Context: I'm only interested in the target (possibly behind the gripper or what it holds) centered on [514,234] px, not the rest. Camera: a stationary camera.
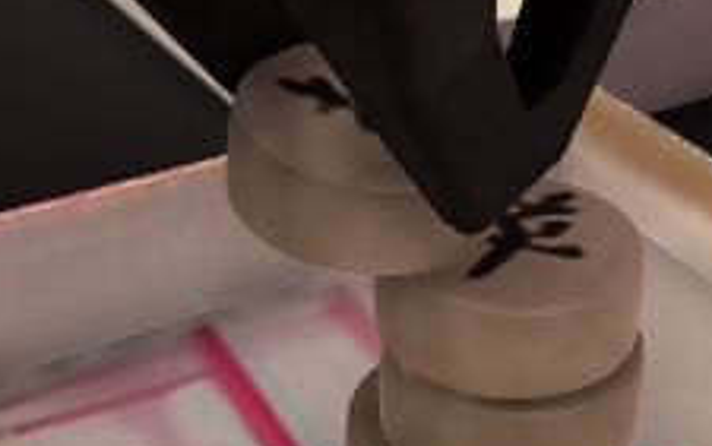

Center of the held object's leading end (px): (364, 196)
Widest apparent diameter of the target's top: 270 px
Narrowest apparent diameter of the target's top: 137 px
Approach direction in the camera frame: [-0.11, 0.89, 0.44]
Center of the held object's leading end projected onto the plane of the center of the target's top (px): (364, 216)
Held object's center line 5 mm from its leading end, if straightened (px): (366, 151)
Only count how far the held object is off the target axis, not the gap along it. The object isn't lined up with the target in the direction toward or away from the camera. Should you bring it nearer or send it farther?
Nearer
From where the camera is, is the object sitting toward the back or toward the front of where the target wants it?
back
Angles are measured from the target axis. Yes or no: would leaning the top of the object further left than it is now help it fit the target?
yes
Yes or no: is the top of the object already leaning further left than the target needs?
no
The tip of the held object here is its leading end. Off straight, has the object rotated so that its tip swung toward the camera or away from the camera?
Away from the camera
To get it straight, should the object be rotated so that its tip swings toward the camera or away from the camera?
Toward the camera
